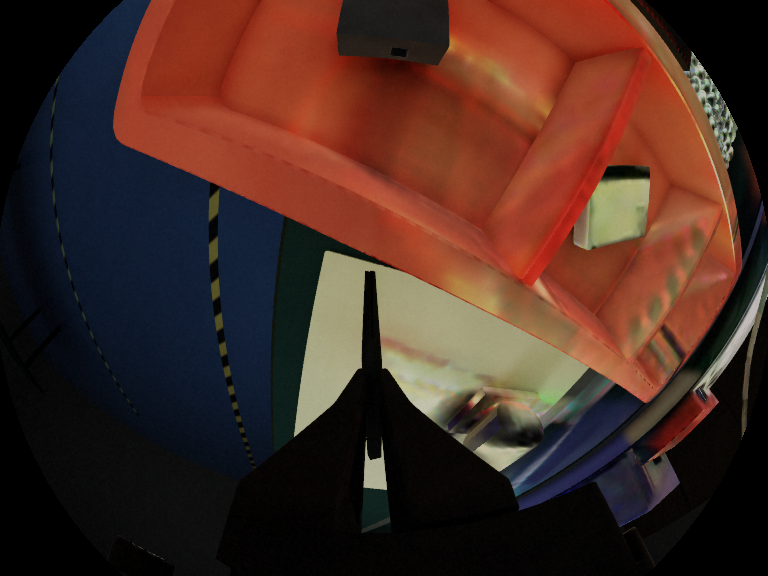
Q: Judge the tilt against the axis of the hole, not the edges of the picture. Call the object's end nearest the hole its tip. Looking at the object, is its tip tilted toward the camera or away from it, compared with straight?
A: away
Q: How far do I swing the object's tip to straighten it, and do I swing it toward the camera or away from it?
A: 8°, toward the camera
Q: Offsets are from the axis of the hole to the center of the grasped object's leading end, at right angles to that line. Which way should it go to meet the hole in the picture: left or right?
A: Right
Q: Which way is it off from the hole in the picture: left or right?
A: Left
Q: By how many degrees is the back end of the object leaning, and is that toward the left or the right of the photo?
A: 4°, toward the right.
